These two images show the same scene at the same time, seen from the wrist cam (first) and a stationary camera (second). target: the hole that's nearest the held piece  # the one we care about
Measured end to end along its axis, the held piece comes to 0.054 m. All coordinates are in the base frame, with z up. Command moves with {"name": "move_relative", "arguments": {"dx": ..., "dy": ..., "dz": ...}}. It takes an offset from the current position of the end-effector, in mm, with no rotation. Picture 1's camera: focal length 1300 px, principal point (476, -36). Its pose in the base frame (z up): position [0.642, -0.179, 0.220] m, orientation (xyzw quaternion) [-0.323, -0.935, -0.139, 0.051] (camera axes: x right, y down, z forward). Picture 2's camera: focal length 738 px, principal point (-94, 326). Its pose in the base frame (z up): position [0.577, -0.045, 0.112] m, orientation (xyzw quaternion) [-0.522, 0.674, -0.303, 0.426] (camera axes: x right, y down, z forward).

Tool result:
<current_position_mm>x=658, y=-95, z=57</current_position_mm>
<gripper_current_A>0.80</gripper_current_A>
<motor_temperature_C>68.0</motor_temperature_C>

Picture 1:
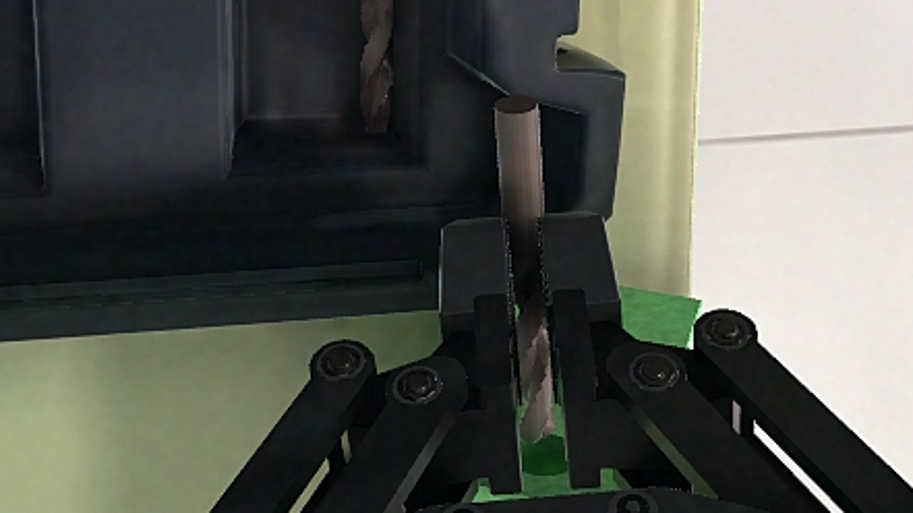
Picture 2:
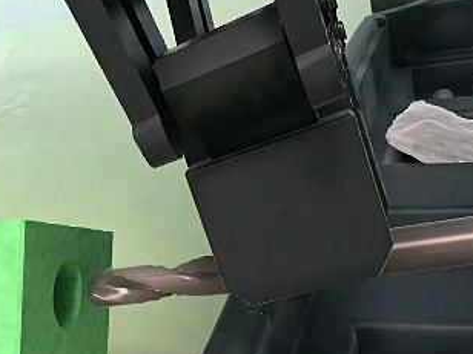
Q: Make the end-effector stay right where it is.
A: {"name": "move_relative", "arguments": {"dx": 0, "dy": 0, "dz": 0}}

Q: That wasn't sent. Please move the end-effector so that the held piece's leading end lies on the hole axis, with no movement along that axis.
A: {"name": "move_relative", "arguments": {"dx": -1, "dy": 0, "dz": 0}}
